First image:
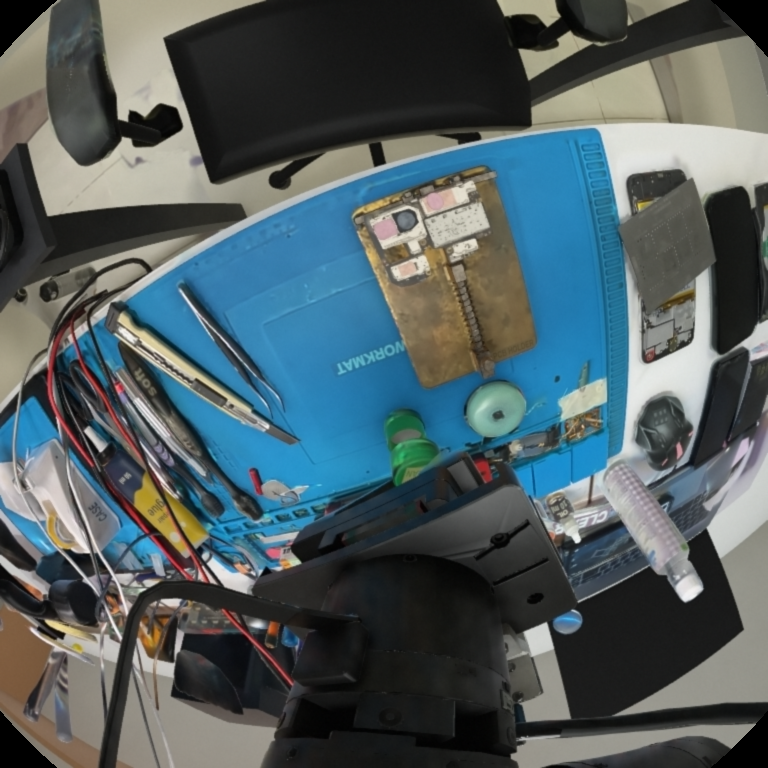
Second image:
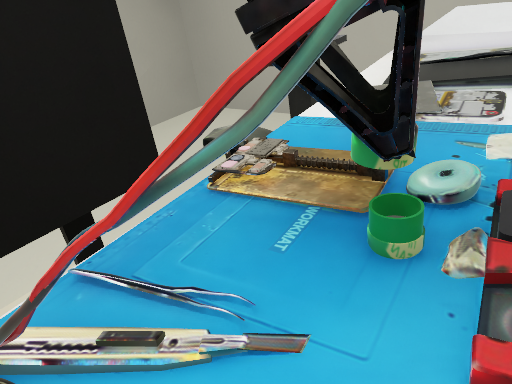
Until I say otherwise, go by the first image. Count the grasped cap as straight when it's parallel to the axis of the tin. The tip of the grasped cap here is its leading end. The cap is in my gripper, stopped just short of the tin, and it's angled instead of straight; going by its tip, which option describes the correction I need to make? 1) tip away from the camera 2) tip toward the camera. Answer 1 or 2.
1

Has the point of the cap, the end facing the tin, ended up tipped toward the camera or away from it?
Toward the camera

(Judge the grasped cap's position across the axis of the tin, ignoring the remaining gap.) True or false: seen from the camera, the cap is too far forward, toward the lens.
True

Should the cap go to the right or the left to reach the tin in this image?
The left

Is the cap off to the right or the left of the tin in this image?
The right

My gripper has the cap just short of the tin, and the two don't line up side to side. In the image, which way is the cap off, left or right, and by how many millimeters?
Right, 2.8 mm
